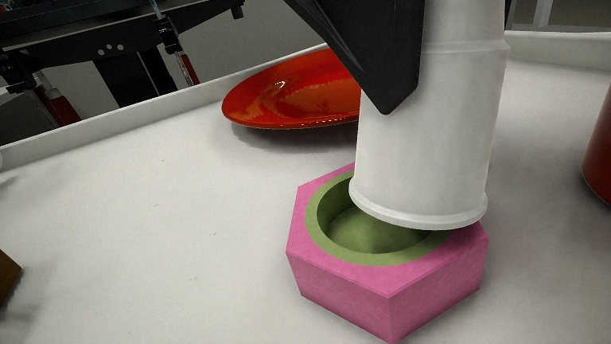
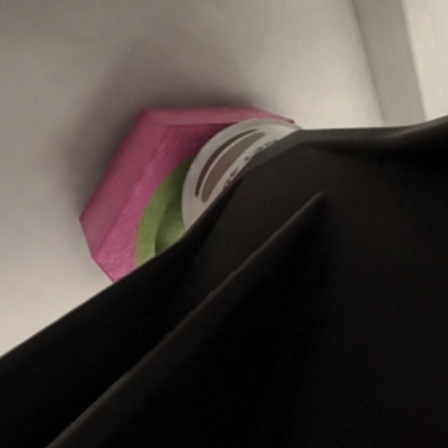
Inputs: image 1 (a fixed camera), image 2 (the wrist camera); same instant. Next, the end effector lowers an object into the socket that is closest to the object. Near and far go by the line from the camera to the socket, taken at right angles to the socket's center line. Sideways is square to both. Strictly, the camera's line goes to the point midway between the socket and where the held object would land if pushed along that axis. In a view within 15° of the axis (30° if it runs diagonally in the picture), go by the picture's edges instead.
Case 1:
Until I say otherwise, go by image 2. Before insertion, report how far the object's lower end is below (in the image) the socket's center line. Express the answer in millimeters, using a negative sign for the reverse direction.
-13.3
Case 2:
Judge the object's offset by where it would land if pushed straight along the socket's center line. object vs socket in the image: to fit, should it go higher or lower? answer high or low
low
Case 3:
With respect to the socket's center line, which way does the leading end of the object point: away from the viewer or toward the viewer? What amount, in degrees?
Away, 14°
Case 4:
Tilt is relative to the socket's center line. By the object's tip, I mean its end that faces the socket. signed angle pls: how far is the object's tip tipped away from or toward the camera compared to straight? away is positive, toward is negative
+14°
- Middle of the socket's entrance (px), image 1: (374, 206)
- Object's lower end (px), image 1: (412, 193)
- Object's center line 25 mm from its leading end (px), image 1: (421, 125)
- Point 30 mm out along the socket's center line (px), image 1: (367, 140)
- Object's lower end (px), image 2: (262, 198)
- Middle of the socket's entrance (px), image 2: (232, 232)
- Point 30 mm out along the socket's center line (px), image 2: (286, 283)
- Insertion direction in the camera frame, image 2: [-0.52, -0.26, 0.82]
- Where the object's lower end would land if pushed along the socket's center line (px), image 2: (248, 188)
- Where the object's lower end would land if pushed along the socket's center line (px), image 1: (413, 211)
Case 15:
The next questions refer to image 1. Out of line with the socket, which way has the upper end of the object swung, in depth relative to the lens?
Away from the lens
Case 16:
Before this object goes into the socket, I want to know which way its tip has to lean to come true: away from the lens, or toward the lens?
Away from the lens
